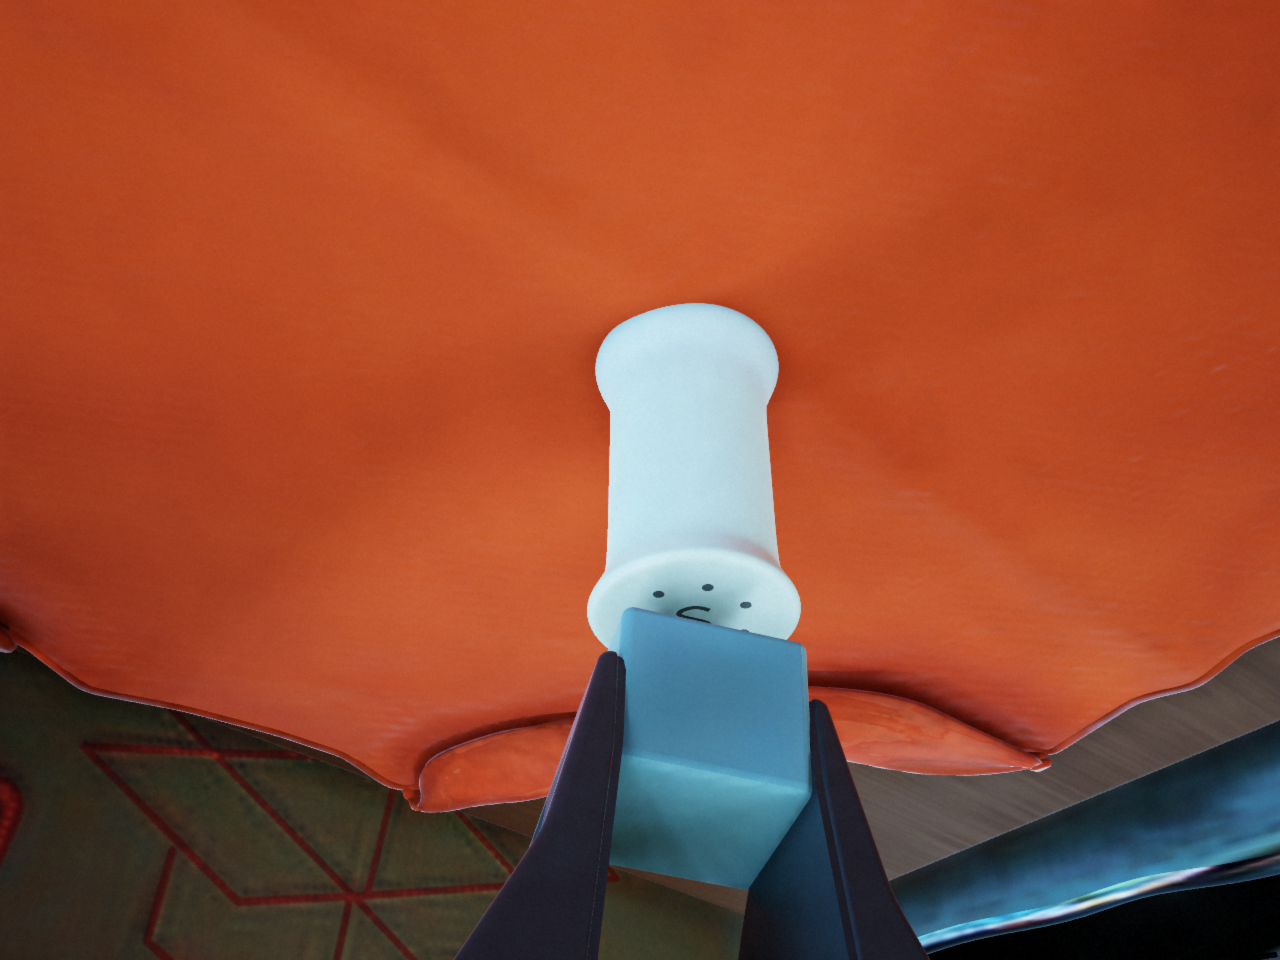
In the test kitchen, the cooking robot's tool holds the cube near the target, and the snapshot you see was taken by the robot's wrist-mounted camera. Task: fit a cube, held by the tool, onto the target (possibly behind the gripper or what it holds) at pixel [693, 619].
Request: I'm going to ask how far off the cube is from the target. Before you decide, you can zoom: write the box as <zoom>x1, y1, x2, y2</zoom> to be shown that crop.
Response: <zoom>390, 390, 890, 890</zoom>
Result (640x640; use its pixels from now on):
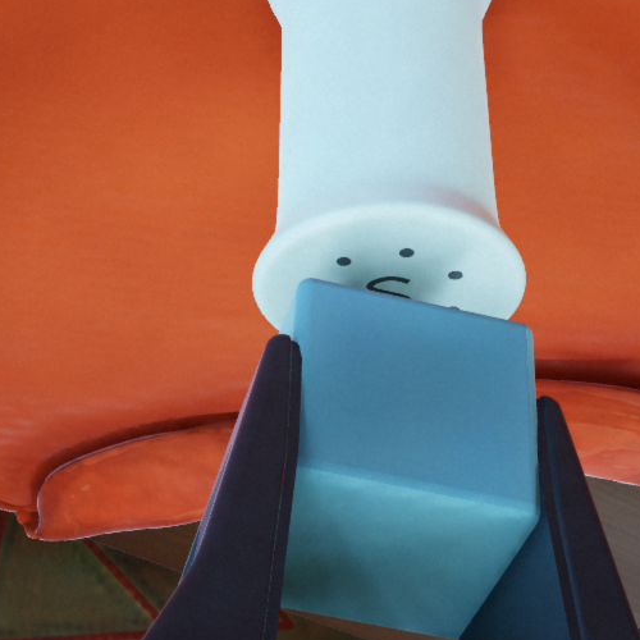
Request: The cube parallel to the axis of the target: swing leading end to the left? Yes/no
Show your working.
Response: Leading end at (386, 366)
20 mm back along its center line: (381, 535)
If it were straight, that would be at (390, 549)
The difference has a component of 8.8 px to the left
At about 10.67 px/mm, that's 8.8 / 10.67 = 0.8 mm
Its rear end leans asin(0.8 / 20) = 2° that way, so its leading end points to the right
=> Yes
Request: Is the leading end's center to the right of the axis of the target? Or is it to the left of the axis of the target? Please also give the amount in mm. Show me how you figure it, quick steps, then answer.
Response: Leading end at (386, 366), target at (389, 293)
Gap along the axis ≈ 10.2 mm
Pushed straight on, it lands at (384, 283)
Its miss has a component of 4.1 px to the left
Scale that way ≈ 9.4 px/mm
Offset = 4.1 / 9.4 = 0.4 mm
=> 0.4 mm left
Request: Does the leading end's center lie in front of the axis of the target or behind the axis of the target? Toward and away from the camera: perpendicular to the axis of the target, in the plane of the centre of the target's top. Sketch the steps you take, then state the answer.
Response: Leading end at (386, 366), target at (389, 293)
Gap along the axis ≈ 10.2 mm
Pushed straight on, it lands at (384, 283)
Its miss has a component of 10.9 px toward the viewer
Scale that way ≈ 5.28 px/mm
Offset = 10.9 / 5.28 = 2.1 mm
=> In front
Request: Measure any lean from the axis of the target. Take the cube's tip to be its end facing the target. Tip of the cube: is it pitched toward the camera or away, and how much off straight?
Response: Away, 7°
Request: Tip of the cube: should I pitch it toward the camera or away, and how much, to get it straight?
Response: Toward, 7°
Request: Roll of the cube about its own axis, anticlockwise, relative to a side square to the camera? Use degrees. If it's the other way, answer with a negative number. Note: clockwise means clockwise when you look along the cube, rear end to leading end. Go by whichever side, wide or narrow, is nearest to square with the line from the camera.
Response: -15
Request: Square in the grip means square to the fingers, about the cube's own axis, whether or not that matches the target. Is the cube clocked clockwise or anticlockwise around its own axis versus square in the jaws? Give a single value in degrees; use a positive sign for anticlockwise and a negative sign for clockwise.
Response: 2
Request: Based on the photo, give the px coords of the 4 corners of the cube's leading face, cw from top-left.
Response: (300, 269), (536, 320), (463, 453), (246, 409)
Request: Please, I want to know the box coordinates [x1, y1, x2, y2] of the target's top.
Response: [253, 212, 526, 365]
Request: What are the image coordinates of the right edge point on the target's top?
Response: (527, 291)
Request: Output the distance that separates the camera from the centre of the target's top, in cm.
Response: 17.9 cm
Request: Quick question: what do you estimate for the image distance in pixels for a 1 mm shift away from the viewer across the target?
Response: 5.2
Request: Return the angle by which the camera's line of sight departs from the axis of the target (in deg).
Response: 56
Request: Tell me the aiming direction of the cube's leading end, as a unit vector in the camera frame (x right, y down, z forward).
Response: [0.05, -0.68, 0.73]
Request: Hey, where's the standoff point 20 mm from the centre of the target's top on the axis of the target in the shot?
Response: (392, 462)
